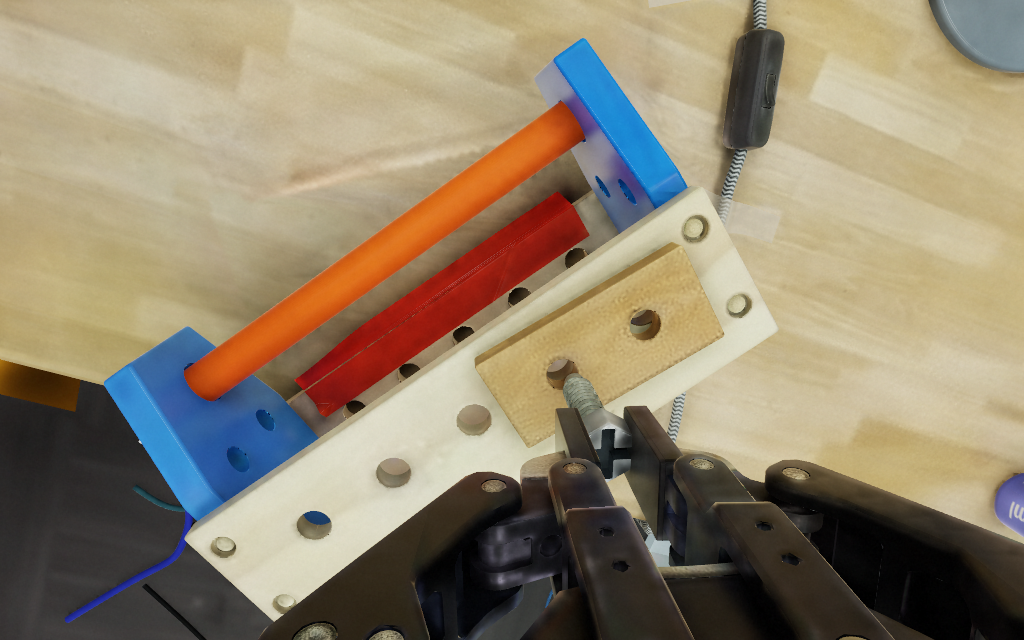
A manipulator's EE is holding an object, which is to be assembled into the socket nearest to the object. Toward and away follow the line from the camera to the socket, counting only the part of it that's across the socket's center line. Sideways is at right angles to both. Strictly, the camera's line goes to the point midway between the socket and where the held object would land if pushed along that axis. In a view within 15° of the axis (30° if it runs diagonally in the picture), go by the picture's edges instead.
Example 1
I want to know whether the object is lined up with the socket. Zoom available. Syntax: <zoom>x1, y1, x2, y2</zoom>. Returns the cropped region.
<zoom>520, 330, 640, 450</zoom>
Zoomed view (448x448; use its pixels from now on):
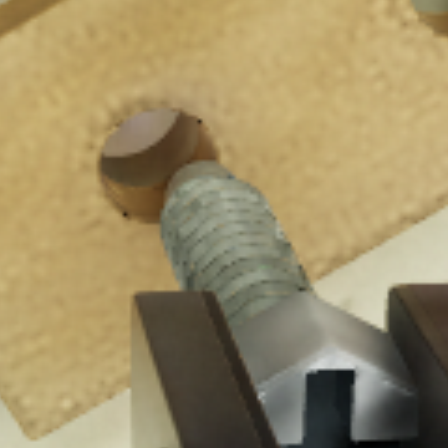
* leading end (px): (200, 192)
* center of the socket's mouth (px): (158, 166)
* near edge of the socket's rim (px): (132, 117)
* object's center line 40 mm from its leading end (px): (292, 391)
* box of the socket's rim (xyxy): [100, 110, 217, 221]
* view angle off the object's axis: 26 deg
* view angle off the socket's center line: 25 deg
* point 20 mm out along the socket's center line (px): (200, 247)
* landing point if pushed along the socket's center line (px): (189, 171)
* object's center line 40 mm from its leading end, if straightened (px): (305, 382)
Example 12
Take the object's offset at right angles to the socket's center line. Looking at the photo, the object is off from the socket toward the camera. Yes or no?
No
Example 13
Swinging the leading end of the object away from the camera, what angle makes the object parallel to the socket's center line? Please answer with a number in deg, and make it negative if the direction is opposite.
0
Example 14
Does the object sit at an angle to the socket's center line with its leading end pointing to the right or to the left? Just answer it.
right
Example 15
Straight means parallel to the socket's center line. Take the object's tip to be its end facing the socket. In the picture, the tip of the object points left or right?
right
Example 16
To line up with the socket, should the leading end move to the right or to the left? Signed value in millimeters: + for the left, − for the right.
2.5
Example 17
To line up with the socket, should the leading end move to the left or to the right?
left
